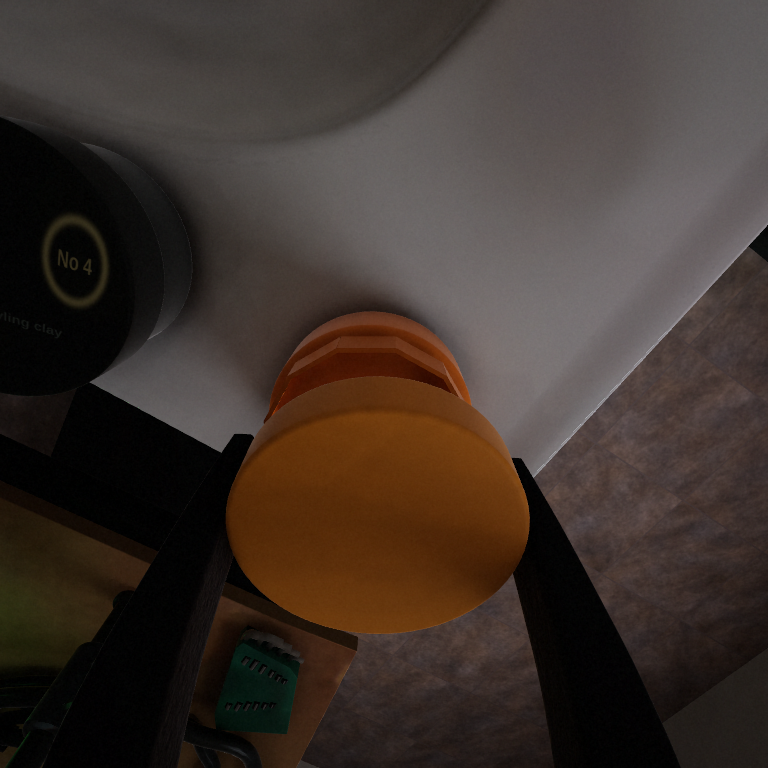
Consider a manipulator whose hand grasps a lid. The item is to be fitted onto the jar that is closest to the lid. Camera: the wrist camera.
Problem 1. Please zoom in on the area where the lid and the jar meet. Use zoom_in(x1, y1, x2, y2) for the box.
zoom_in(120, 270, 590, 740)
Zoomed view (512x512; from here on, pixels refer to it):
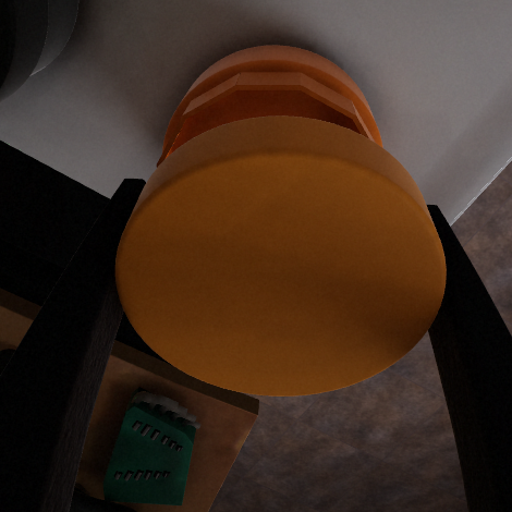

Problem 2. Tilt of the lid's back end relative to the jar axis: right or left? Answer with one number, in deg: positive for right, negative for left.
1

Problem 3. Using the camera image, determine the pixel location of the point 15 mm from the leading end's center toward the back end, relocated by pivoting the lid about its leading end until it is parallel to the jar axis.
[279, 285]

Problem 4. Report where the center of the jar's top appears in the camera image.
[270, 192]

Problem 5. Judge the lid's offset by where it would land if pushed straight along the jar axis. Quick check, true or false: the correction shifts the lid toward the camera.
True

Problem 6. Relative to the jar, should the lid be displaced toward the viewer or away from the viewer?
Toward the viewer

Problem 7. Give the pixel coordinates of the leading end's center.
[281, 244]

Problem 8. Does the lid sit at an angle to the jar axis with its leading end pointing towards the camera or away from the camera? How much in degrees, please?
Towards, 5 degrees

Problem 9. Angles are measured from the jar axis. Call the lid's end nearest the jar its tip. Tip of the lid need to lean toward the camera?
No

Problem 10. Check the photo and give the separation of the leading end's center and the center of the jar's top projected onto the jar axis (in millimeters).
21 mm

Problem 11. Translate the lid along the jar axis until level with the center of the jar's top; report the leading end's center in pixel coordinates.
[284, 201]

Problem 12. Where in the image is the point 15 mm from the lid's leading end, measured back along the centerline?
[280, 289]
